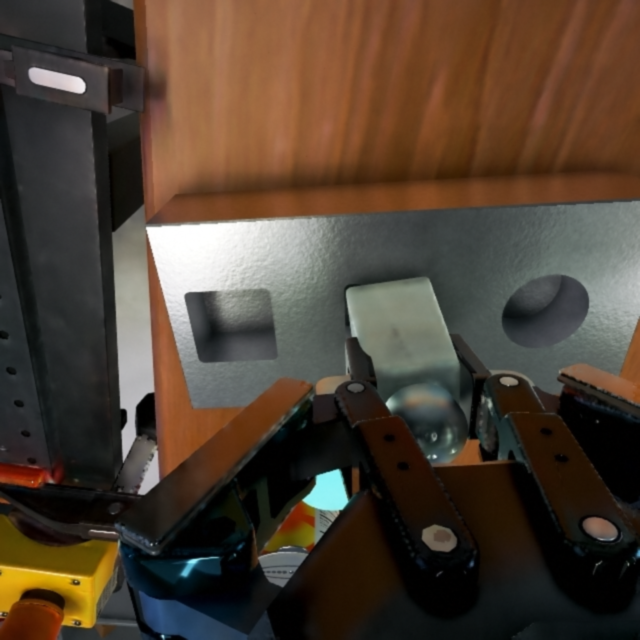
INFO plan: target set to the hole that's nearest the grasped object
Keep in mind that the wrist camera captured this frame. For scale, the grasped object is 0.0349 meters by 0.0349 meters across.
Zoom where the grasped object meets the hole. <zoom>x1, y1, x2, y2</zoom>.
<zoom>200, 230, 520, 550</zoom>
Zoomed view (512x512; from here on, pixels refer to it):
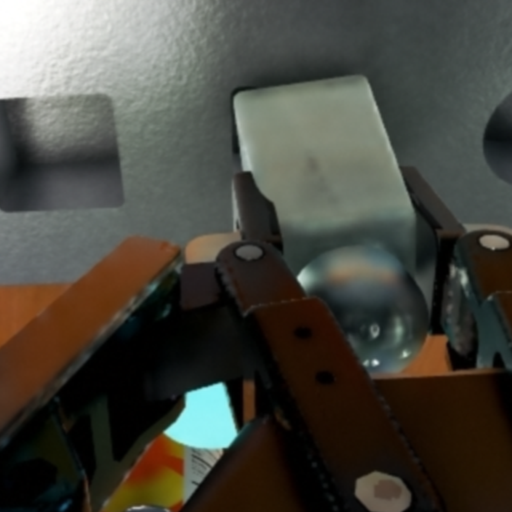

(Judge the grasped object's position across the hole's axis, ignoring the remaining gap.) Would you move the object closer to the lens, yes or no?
No

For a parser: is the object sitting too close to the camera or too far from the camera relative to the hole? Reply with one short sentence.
It is too close to the camera.

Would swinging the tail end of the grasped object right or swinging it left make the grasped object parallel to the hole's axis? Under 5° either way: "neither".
neither

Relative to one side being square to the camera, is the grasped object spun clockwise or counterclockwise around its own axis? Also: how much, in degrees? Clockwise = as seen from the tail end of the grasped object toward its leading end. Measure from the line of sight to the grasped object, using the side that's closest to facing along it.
clockwise, 10°

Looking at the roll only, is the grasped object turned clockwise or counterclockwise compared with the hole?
counterclockwise
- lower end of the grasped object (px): [303, 139]
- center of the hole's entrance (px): [299, 144]
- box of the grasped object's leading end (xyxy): [231, 71, 370, 200]
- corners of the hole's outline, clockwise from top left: [230, 87], [371, 80], [362, 196], [234, 202]
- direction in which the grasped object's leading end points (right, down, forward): [-0.02, -0.50, 0.86]
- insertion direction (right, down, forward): [0.00, -0.51, 0.86]
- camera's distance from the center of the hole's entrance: 20.4 cm
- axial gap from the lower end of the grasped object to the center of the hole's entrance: 3 mm
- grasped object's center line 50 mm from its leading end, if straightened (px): [334, 257]
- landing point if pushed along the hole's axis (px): [302, 134]
